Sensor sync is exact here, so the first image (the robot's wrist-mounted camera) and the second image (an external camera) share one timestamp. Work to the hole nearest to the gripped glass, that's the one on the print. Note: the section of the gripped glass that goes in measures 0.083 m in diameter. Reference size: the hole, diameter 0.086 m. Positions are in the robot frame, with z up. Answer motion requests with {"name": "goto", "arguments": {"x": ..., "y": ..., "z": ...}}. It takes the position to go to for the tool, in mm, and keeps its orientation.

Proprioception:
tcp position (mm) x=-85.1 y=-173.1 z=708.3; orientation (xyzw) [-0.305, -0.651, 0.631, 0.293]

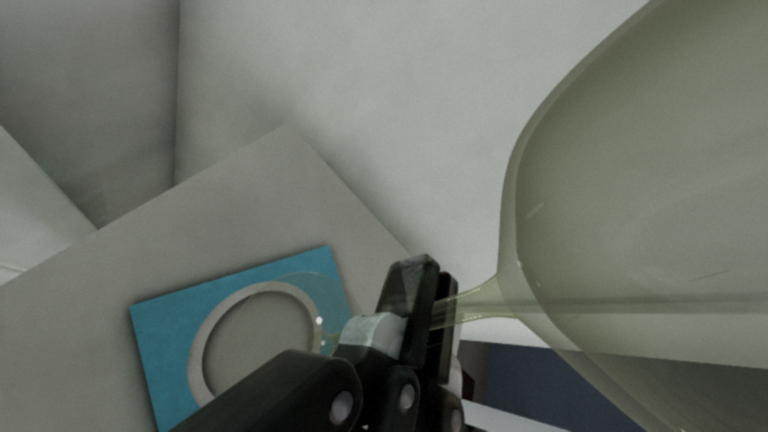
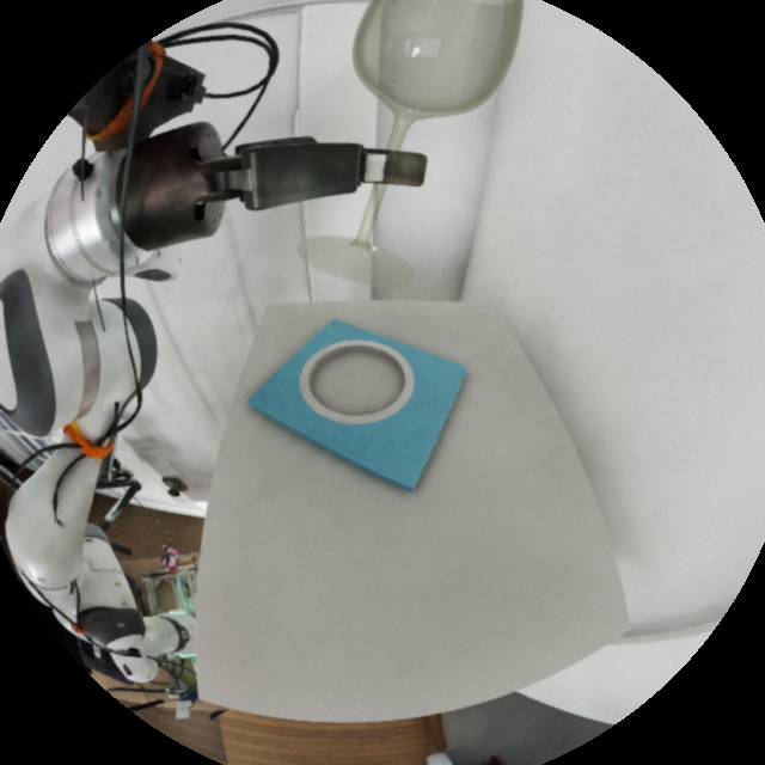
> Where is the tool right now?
x=-85.1 y=-173.1 z=708.3
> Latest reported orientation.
[-0.305, -0.651, 0.631, 0.293]
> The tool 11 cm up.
{"name": "goto", "arguments": {"x": -85.1, "y": -173.1, "z": 818.3}}
